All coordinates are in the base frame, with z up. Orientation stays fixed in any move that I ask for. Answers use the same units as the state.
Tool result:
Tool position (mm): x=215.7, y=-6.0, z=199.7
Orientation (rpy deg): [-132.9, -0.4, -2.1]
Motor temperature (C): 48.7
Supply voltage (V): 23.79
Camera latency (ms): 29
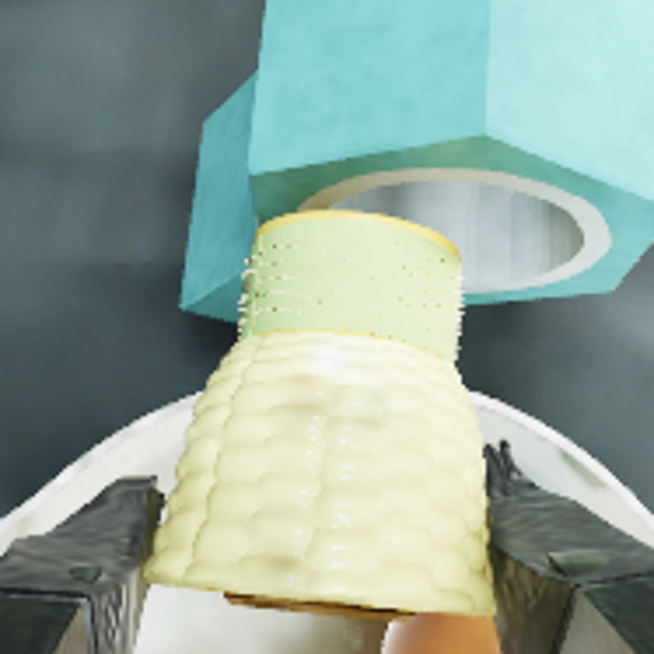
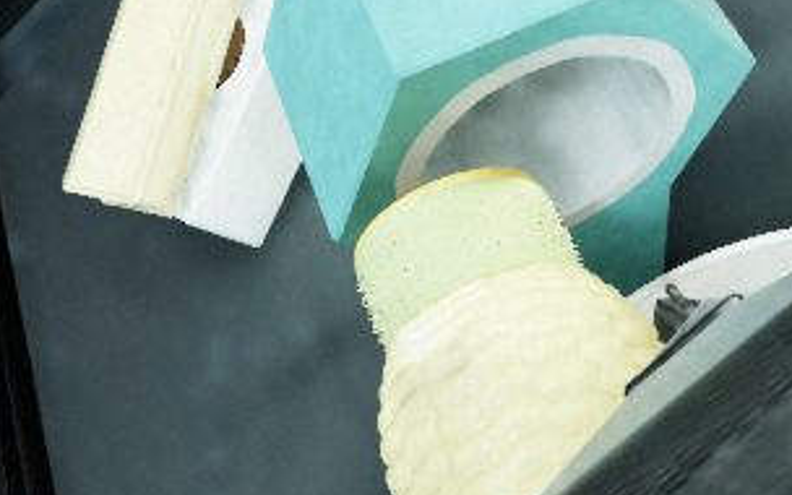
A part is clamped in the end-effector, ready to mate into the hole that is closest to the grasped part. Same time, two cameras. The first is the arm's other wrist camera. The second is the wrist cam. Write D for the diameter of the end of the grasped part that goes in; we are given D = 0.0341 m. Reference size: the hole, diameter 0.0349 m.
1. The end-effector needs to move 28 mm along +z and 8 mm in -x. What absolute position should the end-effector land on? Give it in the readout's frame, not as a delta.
x=207.7, y=-6.0, z=227.7
